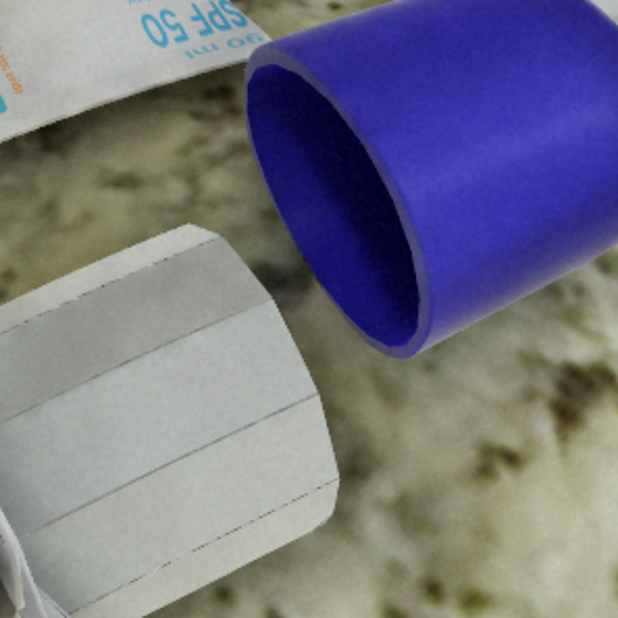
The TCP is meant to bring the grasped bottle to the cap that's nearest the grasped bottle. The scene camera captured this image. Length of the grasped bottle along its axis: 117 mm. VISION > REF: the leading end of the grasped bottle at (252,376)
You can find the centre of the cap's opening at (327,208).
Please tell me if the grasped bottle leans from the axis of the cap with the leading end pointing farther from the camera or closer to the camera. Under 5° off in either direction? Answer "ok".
farther
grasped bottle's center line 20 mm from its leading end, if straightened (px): (74,473)
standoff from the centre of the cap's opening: 16.7 mm
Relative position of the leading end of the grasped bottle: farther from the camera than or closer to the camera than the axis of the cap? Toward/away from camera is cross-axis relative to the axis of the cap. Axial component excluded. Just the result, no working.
closer
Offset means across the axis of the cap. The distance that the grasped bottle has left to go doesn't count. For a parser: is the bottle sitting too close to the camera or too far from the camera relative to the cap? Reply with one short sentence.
It is too close to the camera.
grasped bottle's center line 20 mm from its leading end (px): (68,464)
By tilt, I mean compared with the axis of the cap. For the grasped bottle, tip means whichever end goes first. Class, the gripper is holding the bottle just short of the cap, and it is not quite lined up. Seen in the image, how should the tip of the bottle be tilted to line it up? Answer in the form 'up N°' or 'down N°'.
up 3°
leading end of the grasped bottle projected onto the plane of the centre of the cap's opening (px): (393,304)
